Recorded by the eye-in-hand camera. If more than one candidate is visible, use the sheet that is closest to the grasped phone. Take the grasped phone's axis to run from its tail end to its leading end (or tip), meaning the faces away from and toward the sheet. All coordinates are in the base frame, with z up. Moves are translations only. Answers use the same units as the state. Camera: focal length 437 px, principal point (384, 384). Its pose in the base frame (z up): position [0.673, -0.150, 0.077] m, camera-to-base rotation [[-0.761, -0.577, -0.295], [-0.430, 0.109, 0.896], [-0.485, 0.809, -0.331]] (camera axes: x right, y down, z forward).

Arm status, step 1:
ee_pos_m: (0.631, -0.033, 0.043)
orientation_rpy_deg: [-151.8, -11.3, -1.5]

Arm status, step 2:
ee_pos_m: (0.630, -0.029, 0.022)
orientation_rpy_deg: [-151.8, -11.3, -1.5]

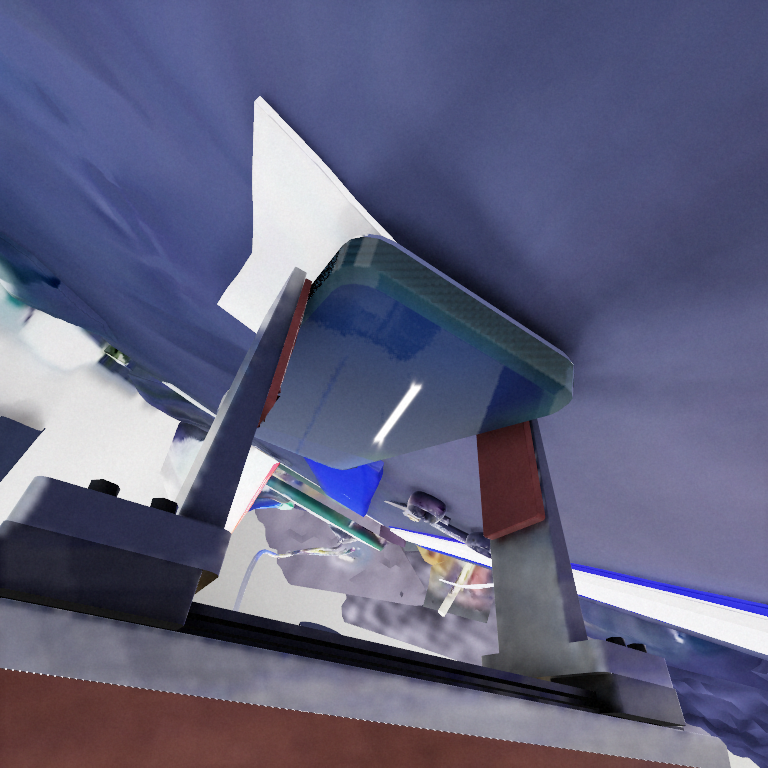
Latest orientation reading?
[-151.8, -11.3, -1.5]
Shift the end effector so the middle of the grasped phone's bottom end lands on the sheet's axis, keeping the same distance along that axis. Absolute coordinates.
(0.651, -0.011, 0.022)
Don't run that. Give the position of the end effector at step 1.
(0.631, -0.033, 0.043)
